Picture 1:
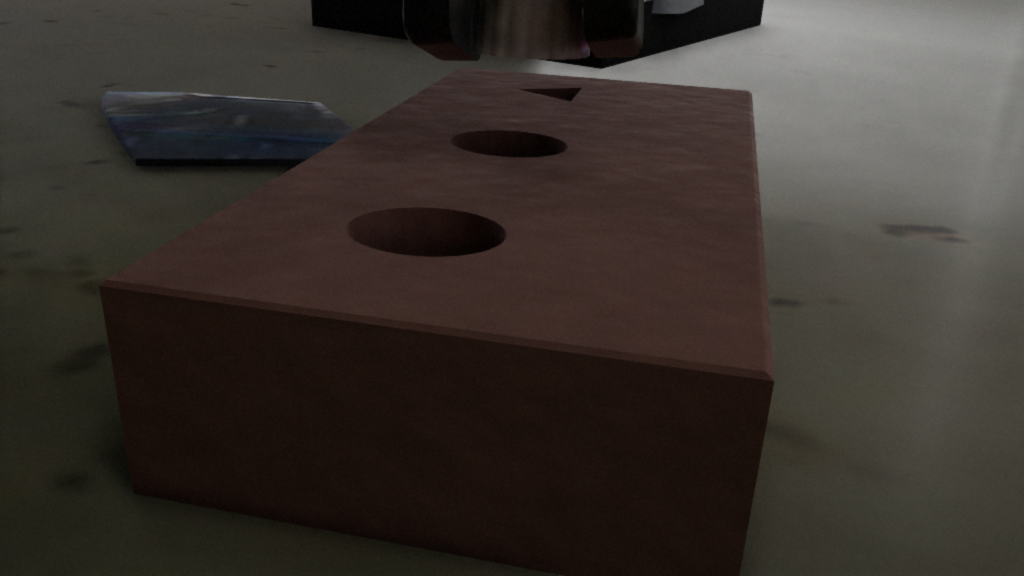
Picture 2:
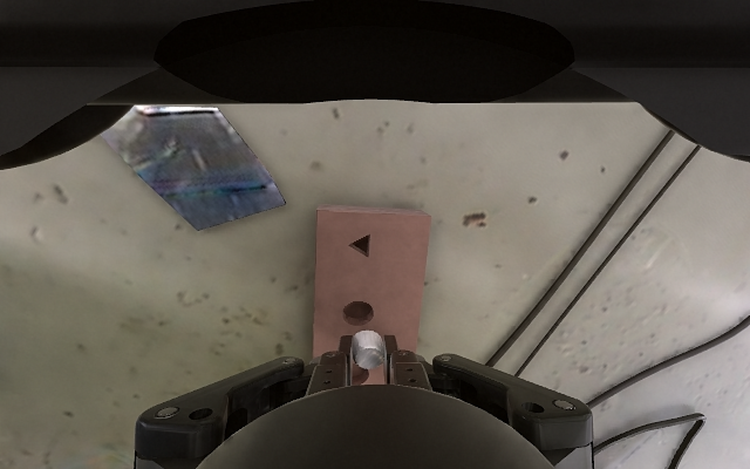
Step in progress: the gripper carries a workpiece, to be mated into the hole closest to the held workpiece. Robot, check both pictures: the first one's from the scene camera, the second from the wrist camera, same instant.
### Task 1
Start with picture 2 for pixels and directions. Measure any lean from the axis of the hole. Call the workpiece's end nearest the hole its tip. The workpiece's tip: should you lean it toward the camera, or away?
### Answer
toward
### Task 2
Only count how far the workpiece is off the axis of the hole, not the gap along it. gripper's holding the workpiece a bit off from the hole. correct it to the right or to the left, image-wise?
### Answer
to the left
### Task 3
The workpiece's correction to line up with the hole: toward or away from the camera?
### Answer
Toward
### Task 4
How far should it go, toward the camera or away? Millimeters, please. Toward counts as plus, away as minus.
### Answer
+10.4 mm
